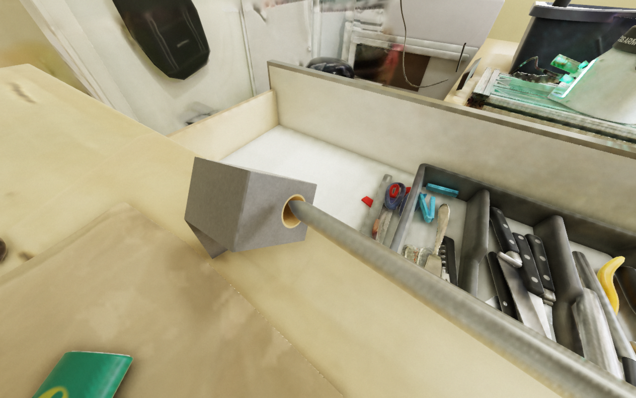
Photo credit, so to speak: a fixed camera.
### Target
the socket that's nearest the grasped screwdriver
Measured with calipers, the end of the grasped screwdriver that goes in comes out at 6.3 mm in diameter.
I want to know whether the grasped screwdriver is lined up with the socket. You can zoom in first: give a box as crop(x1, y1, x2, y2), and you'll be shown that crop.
crop(240, 110, 400, 270)
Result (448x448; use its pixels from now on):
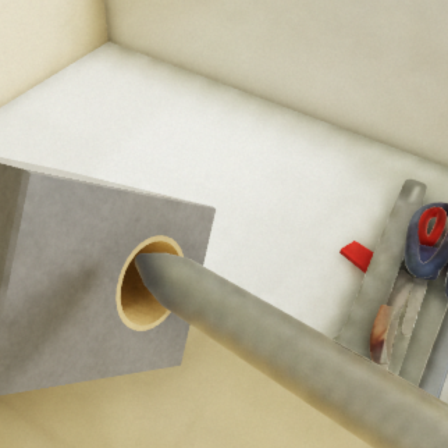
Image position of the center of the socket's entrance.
[152, 283]
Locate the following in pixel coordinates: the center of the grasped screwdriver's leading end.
[139, 259]
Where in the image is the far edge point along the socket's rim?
[178, 292]
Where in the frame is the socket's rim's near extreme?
[124, 274]
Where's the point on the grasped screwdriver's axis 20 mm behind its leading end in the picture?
[258, 331]
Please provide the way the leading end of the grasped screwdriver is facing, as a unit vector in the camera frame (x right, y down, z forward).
[-0.68, -0.35, 0.65]
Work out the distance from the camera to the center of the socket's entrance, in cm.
8.2 cm
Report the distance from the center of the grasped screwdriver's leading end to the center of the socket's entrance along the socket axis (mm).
4.7
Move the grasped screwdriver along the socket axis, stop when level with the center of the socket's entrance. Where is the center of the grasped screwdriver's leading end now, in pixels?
[112, 250]
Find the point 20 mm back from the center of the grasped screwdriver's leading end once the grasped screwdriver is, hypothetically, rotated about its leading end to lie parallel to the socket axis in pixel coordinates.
[278, 307]
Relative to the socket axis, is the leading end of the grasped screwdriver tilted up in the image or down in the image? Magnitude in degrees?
9° up
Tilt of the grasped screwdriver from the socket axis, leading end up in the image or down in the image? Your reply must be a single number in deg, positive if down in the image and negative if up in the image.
-9
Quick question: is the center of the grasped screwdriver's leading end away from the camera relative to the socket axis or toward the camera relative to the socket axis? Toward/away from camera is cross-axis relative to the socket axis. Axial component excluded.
Toward
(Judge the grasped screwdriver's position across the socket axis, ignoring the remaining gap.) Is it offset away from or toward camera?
Toward
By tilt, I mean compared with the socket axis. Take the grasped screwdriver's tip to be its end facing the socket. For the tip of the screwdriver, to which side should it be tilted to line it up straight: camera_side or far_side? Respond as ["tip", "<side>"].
["tip", "camera_side"]
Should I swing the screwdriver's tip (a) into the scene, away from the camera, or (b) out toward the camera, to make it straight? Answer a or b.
b
